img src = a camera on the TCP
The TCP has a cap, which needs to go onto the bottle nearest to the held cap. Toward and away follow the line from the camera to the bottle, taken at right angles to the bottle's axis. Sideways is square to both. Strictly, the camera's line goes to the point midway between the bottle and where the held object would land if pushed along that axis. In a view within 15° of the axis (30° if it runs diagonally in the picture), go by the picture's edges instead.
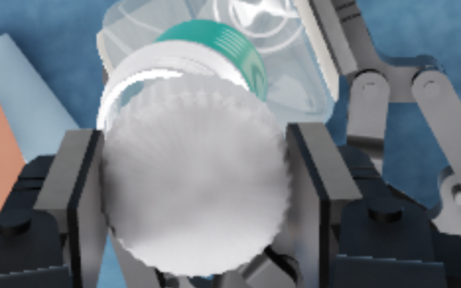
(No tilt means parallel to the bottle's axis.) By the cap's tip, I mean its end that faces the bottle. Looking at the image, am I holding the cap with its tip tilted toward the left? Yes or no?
Yes

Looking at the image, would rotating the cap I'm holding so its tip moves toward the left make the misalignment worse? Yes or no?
Yes

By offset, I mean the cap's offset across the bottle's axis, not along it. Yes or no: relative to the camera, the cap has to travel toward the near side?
No

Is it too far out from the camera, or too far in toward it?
Too far in toward the camera, 5.3 mm.

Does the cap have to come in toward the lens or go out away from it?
out

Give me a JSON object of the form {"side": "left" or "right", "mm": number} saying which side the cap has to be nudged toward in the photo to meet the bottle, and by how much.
{"side": "left", "mm": 8.4}

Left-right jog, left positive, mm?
8.4 mm

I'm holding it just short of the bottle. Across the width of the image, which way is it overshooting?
To the right.
